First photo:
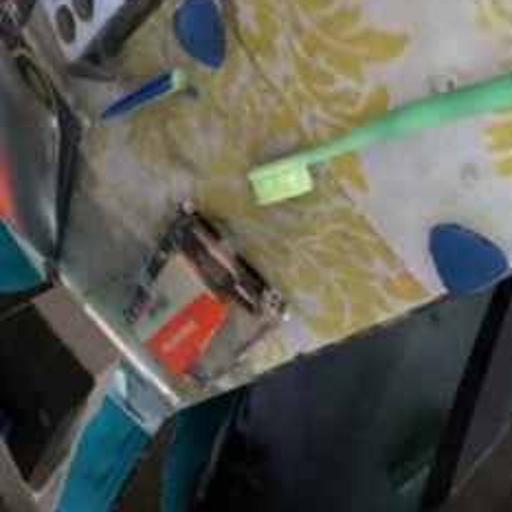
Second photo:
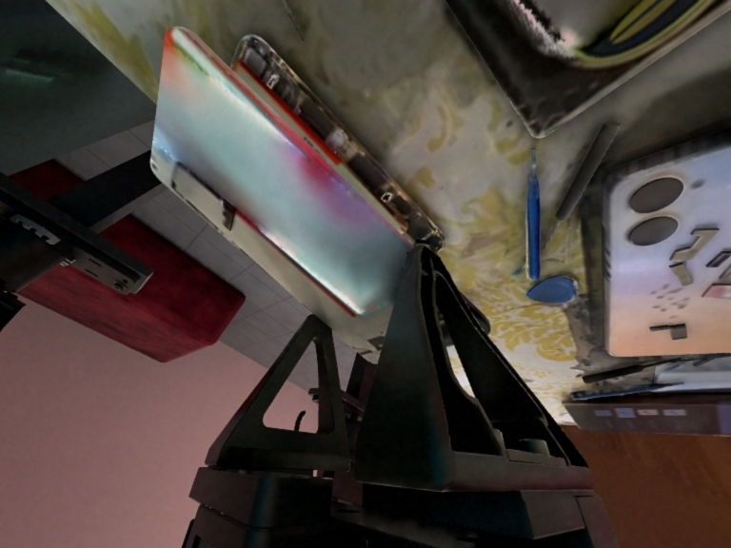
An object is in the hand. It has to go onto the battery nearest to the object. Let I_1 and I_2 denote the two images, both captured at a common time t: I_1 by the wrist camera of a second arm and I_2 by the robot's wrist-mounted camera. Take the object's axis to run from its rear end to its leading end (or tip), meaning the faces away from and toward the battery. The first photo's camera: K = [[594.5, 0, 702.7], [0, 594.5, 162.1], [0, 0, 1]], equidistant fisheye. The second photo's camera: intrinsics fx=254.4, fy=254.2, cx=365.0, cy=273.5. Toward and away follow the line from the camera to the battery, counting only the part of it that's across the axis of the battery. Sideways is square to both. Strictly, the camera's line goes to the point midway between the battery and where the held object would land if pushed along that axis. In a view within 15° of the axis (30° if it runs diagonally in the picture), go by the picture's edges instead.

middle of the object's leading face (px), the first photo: (109, 364)
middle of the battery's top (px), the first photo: (176, 326)
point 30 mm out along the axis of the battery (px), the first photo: (148, 363)
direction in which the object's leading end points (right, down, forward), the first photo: [0.14, -0.55, 0.82]
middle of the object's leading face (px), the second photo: (317, 243)
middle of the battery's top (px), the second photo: (311, 182)
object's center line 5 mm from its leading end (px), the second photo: (312, 249)
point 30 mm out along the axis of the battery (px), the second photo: (290, 208)
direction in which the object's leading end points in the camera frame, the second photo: [0.33, -0.59, 0.73]
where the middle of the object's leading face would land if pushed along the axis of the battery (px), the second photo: (348, 189)
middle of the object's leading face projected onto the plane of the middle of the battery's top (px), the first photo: (163, 295)

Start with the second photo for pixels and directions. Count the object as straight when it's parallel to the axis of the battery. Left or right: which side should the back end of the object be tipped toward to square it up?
Right

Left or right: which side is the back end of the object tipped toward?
Left

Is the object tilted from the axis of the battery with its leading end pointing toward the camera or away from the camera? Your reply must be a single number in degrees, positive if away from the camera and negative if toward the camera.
3

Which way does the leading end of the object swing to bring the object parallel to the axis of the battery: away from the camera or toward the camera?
toward

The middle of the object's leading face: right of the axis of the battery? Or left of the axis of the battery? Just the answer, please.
right

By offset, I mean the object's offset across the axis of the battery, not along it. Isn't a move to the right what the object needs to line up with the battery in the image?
No

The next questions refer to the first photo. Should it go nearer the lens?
No

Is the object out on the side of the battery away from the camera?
No
